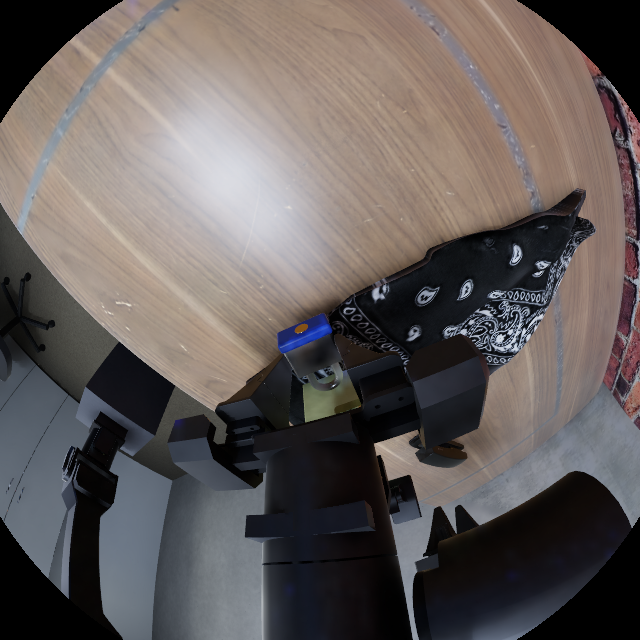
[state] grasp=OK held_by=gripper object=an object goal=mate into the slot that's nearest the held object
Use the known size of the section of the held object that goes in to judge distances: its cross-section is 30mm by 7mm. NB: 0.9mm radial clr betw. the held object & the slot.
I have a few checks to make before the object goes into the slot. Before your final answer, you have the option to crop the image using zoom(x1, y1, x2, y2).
zoom(260, 310, 410, 460)
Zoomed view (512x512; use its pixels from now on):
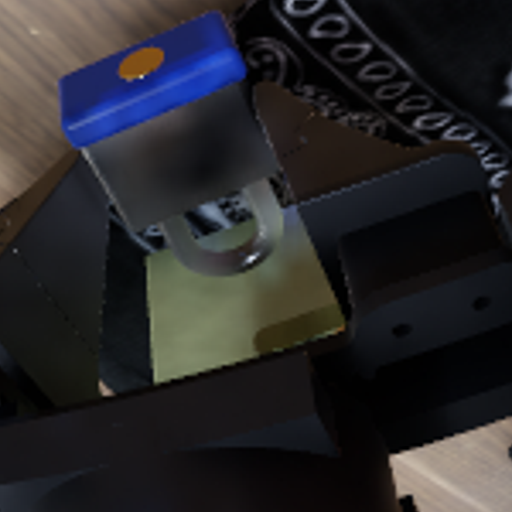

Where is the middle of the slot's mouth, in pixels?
[308, 325]

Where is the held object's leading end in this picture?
[245, 268]

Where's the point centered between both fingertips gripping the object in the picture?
[181, 122]

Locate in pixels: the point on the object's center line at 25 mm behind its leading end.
[213, 204]

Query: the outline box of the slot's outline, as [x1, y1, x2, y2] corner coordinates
[253, 298, 363, 352]

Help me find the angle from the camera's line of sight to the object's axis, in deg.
45°

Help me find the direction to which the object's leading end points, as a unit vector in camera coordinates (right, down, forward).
[0.35, 0.79, 0.49]

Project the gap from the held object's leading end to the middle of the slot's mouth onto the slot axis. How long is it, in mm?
19 mm

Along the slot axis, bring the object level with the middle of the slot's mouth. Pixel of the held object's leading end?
[267, 308]

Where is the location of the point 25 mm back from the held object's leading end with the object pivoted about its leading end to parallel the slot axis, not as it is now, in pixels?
[211, 206]

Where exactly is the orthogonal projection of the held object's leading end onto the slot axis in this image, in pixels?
[287, 284]

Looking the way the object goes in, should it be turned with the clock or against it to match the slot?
With it

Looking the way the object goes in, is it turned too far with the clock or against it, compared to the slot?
Against it

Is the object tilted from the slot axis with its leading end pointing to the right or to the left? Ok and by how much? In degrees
left, 1°

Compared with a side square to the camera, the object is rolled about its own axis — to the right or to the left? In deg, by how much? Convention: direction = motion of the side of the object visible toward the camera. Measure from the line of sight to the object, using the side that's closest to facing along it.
left, 6°

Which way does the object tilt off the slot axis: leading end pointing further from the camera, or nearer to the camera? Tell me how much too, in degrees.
0°

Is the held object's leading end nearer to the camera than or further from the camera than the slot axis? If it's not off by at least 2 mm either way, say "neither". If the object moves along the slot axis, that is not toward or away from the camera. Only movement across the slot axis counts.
further

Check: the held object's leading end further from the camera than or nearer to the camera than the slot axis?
further

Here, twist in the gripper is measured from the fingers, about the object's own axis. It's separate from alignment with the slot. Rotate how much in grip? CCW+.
-8°

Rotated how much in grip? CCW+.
+8°
